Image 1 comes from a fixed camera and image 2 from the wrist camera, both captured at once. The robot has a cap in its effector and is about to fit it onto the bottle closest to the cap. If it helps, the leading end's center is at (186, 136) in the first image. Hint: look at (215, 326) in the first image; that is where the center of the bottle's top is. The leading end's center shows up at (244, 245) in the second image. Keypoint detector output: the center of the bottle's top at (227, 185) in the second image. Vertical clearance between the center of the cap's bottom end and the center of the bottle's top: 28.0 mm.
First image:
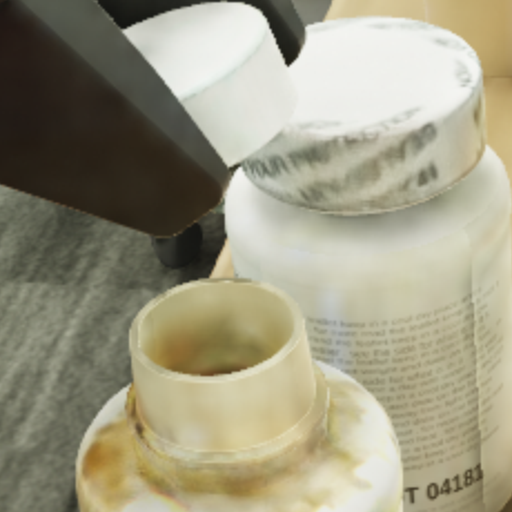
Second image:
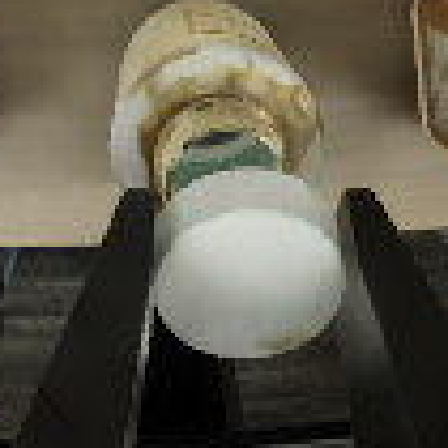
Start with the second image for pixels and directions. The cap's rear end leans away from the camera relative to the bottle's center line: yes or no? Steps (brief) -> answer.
Leading end at (244, 245)
10 mm back along its center line: (249, 288)
If it were straight, that would be at (251, 272)
The difference has a component of 15.4 px away from the camera
At about 6.61 px/mm, that's 15.4 / 6.61 = 2.3 mm
Its rear end leans asin(2.3 / 10) = 13° that way, so its leading end points toward the camera
Answer: yes
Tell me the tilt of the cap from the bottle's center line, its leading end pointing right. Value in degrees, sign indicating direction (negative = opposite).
4
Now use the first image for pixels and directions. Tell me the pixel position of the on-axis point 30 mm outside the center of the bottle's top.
(185, 120)
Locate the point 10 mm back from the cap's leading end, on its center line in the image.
(156, 62)
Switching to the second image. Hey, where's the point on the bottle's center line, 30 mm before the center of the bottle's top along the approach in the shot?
(243, 250)
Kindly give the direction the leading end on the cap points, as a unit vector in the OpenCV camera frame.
[-0.04, -0.35, 0.94]
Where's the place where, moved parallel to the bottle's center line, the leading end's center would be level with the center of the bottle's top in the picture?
(229, 185)
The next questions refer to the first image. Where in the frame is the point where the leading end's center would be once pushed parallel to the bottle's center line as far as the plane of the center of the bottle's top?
(214, 328)
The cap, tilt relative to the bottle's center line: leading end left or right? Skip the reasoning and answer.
right
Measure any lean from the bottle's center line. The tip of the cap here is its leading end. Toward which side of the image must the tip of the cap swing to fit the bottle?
Left
